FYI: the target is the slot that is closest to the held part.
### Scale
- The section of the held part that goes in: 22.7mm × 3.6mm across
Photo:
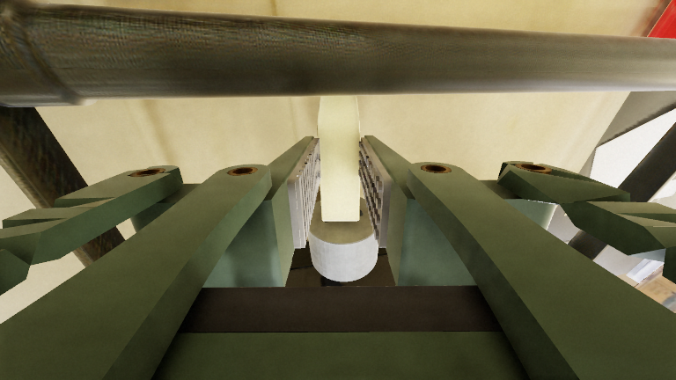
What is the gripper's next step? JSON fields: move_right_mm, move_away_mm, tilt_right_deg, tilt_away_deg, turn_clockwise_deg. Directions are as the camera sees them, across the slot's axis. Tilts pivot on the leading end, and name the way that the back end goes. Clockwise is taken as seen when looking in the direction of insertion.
{"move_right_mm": 1.6, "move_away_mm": 8.2, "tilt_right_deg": -1, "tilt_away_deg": -15, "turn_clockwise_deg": -14}

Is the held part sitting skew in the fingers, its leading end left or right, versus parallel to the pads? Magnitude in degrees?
0°
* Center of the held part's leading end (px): [340, 220]
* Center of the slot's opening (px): [342, 215]
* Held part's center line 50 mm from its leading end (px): [339, 136]
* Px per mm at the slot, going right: 1.5
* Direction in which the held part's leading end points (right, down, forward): [0.02, 0.95, 0.32]
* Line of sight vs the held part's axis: 63°
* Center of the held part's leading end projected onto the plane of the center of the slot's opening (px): [340, 224]
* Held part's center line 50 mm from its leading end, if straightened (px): [337, 142]
